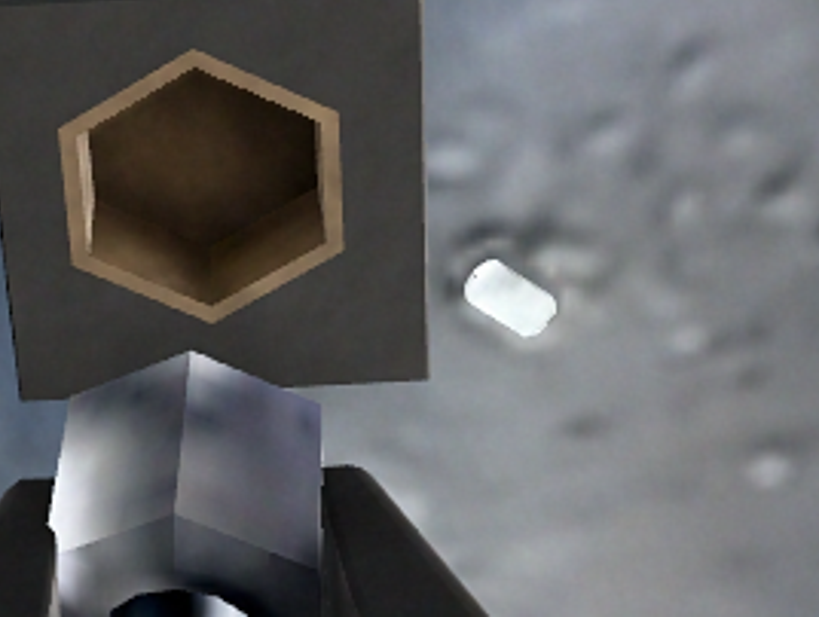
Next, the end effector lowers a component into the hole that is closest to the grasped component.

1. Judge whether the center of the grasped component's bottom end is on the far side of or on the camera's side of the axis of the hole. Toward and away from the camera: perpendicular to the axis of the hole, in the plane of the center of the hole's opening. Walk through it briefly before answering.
Leading end at (198, 448), hole at (202, 190)
Gap along the axis ≈ 16.3 mm
Pushed straight in, it lands at (196, 292)
Its miss has a component of 101.6 px away from the camera
Scale that way ≈ 12.75 px/mm
Offset = 101.6 / 12.75 = 8.0 mm
So: Far side
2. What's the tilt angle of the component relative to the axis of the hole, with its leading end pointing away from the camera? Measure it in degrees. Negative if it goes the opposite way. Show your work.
Leading end at (198, 448)
10 mm back along its center line: (184, 597)
If it were straight, that would be at (200, 569)
The difference has a component of 32.1 px away from the camera
At about 14.51 px/mm, that's 32.1 / 14.51 = 2.2 mm
Its back end leans asin(2.2 / 10) = 13° that way, so its leading end points towards the camera
So: -13
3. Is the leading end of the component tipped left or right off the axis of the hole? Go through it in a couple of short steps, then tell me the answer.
Leading end at (198, 448)
10 mm back along its center line: (184, 597)
If it were straight, that would be at (200, 569)
The difference has a component of 16.1 px left
At about 18.31 px/mm, that's 16.1 / 18.31 = 0.9 mm
Its back end leans asin(0.9 / 10) = 5° that way, so its leading end points right
So: Right
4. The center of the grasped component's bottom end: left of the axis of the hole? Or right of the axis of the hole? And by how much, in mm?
0.6 mm left
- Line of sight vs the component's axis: 52 degrees
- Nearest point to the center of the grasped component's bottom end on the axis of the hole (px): (206, 335)
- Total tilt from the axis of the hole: 14 degrees
